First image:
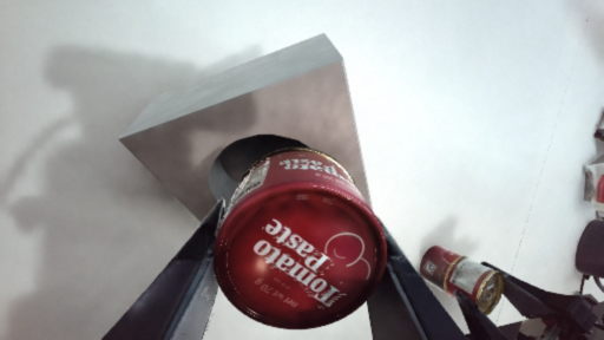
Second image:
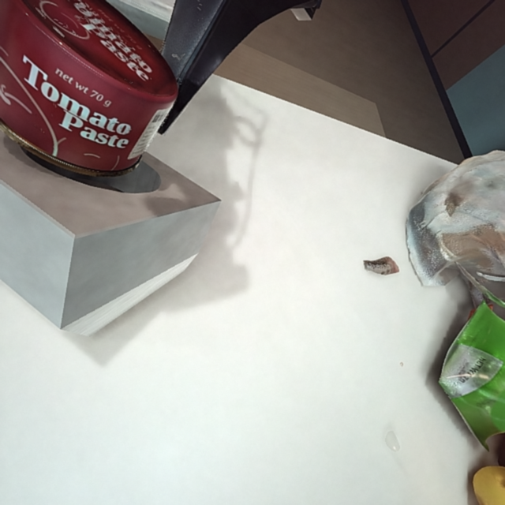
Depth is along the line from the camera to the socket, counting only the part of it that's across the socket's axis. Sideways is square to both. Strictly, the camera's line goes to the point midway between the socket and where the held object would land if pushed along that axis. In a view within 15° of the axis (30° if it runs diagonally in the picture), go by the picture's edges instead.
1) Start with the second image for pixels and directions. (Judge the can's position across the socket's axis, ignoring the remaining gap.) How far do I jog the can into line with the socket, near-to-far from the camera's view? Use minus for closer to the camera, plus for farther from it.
+3.5 mm
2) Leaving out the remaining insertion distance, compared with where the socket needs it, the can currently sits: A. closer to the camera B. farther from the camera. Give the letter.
A
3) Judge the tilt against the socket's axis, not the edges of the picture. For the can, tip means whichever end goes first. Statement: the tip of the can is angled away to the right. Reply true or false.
false
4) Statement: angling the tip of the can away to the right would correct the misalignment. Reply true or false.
true
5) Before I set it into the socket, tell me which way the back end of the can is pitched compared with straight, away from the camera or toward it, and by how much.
Toward the camera by 20°
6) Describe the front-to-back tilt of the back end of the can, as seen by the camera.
Leaning toward the camera
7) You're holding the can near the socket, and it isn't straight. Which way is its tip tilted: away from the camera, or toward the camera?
away
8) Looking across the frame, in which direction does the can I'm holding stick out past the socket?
To the left.
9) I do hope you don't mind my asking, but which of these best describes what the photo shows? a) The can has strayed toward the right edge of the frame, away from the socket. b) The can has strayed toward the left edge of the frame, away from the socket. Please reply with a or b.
b
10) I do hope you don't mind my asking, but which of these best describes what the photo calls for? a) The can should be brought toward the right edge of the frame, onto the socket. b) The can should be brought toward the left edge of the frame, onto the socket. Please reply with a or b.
a
